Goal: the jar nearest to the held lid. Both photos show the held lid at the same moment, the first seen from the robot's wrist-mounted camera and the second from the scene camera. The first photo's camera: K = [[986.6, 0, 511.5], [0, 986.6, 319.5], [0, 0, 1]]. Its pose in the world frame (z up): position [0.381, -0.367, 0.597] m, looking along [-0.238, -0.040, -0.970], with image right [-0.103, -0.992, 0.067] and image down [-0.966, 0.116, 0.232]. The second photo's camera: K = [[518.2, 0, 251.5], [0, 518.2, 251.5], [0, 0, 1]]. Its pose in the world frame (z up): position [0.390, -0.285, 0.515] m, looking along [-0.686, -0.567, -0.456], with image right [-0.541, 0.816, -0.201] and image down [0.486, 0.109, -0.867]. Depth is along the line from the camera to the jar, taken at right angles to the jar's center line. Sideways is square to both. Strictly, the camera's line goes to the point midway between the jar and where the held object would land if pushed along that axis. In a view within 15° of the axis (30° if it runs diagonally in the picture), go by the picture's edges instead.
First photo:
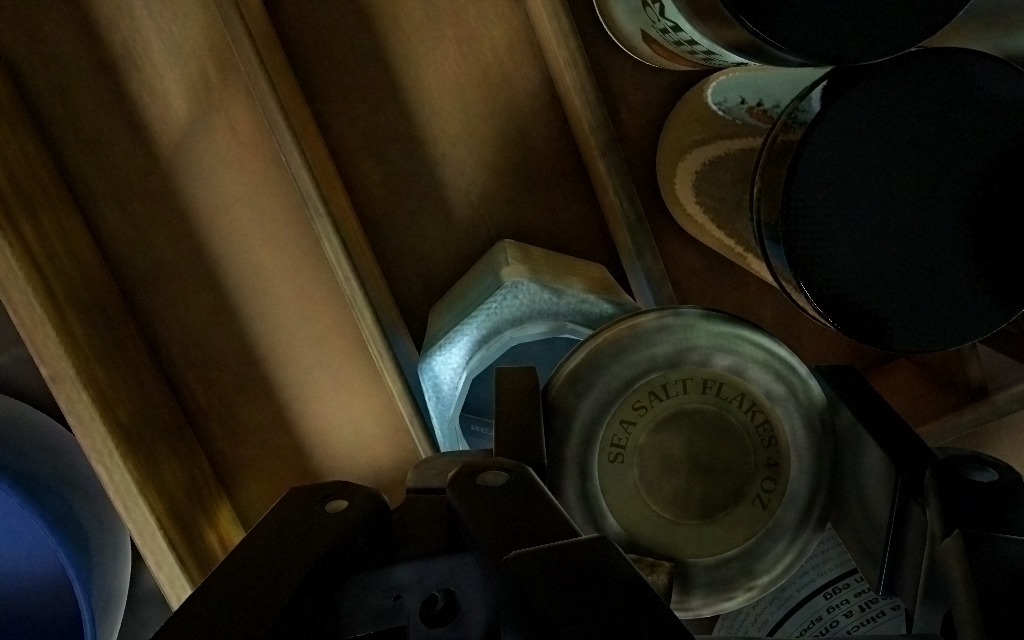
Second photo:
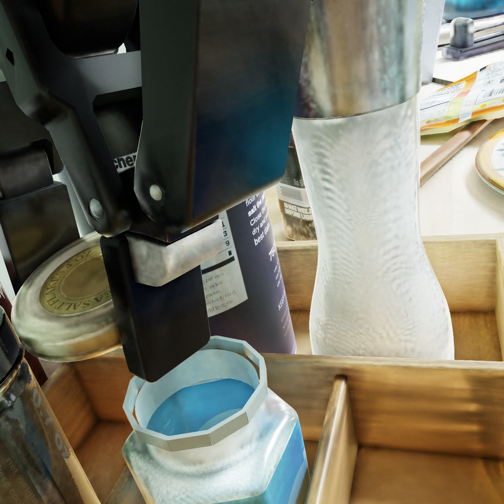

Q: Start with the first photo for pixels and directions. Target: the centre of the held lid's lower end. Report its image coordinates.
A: (678, 458)

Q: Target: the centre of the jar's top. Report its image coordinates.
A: (557, 433)

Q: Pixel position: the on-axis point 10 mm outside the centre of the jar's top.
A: (563, 452)

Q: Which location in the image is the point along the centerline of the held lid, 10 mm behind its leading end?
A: (691, 472)

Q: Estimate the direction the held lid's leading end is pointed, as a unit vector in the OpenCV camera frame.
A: [-0.04, -0.08, 1.00]

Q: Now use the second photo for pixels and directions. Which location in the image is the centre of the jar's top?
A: (194, 381)

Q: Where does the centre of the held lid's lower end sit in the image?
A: (107, 292)

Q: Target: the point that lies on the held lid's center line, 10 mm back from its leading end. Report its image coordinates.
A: (91, 264)

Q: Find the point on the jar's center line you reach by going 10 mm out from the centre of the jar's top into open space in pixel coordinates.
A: (185, 355)

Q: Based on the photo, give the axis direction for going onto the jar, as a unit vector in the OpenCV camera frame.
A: [0.20, 0.87, 0.46]

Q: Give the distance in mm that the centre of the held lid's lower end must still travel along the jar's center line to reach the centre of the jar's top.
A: 32 mm

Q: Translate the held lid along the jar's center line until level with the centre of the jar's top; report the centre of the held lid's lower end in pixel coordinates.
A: (142, 379)

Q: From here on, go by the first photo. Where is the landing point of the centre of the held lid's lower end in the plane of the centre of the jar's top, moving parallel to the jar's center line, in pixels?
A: (640, 398)

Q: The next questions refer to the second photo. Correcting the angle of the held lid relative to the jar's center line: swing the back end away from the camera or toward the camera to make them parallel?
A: away

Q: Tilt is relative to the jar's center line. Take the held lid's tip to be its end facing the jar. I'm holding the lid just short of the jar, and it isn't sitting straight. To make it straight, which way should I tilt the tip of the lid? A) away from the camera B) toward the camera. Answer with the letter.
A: B

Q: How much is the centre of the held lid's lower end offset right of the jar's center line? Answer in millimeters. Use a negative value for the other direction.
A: -14

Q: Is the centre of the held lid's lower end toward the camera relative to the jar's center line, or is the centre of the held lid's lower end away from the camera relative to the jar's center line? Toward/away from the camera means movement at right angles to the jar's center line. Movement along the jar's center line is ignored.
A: away

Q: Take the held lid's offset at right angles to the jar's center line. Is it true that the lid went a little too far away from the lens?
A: Yes

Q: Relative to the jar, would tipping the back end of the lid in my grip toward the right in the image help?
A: Yes

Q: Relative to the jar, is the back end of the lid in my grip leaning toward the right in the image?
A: No
